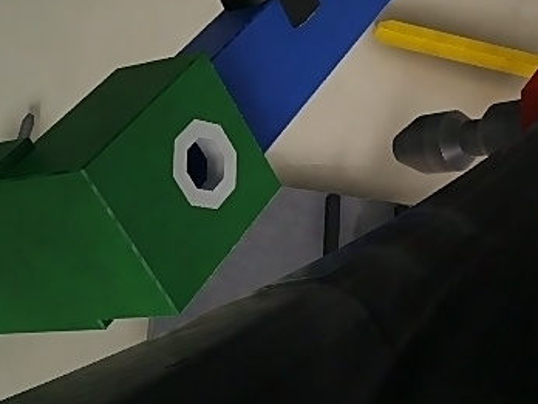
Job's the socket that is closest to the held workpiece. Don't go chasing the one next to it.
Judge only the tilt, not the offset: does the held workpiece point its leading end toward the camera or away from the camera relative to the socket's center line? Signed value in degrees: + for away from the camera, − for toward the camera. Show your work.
If it were straight, the held workpiece would be seen about 56° from end-on
It's seen about 49° from end-on
Its tail end leans 56 - 49 = 7° toward the camera, so its leading end points away from the camera
Answer: 7
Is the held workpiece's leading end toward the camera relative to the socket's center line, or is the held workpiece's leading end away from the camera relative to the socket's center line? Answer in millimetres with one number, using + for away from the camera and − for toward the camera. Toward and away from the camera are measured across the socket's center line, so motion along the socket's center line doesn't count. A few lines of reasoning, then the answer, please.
Leading end at (400, 148), socket at (205, 164)
Gap along the axis ≈ 38.3 mm
Pushed straight in, it lands at (135, 182)
Its miss has a component of 72.0 px toward the camera
Scale that way ≈ 6.04 px/mm
Offset = 72.0 / 6.04 = 11.9 mm
Answer: -11.9
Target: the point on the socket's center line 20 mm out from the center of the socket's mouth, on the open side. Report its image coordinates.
(329, 147)
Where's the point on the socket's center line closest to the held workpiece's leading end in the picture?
(459, 130)
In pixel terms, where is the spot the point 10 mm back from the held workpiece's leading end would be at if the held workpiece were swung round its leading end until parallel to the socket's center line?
(485, 137)
